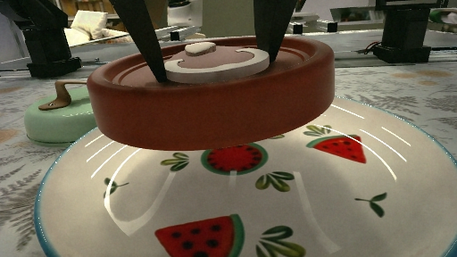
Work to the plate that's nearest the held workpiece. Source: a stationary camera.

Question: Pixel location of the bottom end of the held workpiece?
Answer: (215, 92)
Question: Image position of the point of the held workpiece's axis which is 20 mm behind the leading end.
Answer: (210, 54)
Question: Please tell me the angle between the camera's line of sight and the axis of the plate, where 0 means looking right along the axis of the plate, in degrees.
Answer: 64°
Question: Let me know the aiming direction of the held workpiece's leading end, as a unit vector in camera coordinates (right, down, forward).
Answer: [0.10, 0.89, 0.44]
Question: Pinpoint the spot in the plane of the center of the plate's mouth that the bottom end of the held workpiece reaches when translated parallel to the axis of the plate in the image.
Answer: (219, 140)
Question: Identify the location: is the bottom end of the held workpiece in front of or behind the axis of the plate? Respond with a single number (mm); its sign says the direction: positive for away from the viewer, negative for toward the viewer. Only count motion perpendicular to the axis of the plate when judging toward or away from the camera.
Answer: -3.6
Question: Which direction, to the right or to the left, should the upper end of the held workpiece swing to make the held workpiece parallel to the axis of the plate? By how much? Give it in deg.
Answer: right, 3°
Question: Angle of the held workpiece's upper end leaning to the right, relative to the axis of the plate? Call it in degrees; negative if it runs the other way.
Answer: -3
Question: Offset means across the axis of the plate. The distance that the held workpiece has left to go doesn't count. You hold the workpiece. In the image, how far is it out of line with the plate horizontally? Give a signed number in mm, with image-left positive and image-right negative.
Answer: +13.2 mm
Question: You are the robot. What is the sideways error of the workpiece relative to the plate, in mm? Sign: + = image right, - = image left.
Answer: -13.2 mm
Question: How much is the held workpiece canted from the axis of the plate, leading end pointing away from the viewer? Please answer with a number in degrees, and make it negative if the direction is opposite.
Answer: +2
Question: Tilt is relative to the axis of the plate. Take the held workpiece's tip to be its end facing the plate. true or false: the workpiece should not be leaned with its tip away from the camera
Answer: true
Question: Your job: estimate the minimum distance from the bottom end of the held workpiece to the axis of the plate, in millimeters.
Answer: 13.7 mm
